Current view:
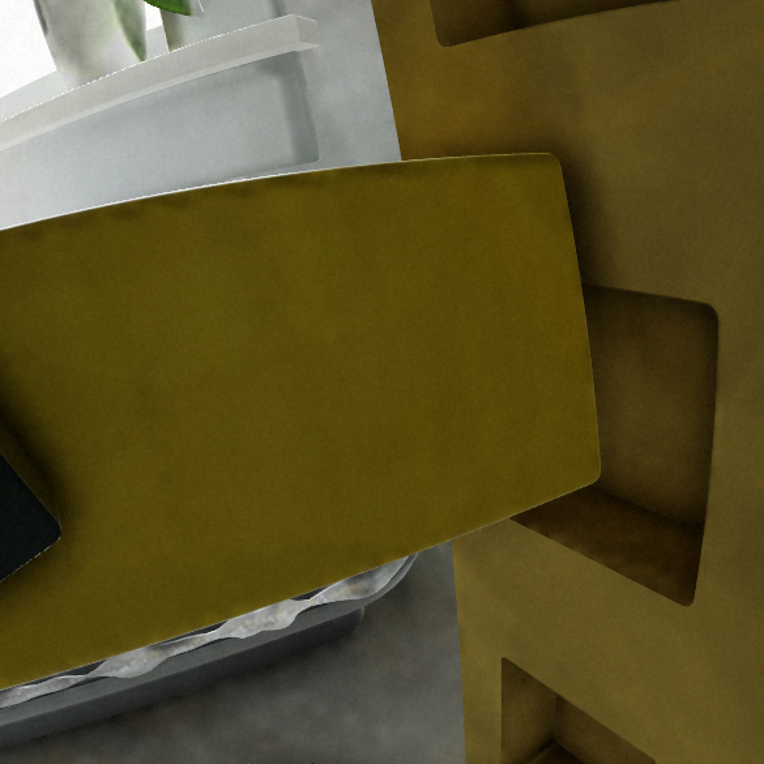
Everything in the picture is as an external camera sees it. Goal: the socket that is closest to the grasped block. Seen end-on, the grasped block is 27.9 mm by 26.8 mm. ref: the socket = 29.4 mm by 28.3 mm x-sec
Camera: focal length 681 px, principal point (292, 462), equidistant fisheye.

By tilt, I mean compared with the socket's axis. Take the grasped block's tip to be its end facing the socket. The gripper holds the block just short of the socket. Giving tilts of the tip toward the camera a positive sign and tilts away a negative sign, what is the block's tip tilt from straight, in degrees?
+4°
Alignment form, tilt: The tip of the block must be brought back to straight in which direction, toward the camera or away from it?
The tip must be brought back 4° away from the camera.
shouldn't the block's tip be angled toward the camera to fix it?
no
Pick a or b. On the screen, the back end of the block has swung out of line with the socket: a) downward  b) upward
b
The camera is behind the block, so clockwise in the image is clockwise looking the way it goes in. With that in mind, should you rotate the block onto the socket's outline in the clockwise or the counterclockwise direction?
Rotate it in the clockwise direction.
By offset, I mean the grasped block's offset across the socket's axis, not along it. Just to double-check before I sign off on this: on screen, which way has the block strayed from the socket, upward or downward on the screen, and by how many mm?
Upward, 14 mm
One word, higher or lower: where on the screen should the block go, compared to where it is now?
lower
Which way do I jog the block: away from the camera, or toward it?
toward
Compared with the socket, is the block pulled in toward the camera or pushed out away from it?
Pushed out
